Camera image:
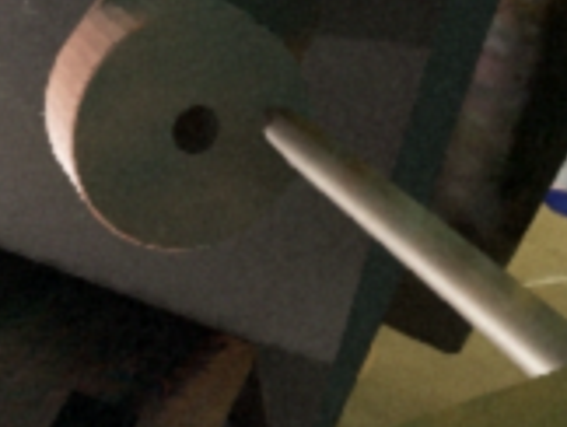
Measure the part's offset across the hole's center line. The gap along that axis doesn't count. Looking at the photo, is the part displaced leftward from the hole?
No

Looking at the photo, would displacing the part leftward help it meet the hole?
Yes

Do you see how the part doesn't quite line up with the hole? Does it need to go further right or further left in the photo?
It needs to go further left.

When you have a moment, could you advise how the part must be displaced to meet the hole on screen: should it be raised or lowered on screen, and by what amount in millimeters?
Lowered, 1.6 mm

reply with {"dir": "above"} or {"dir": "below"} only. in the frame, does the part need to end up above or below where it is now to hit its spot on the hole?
{"dir": "below"}
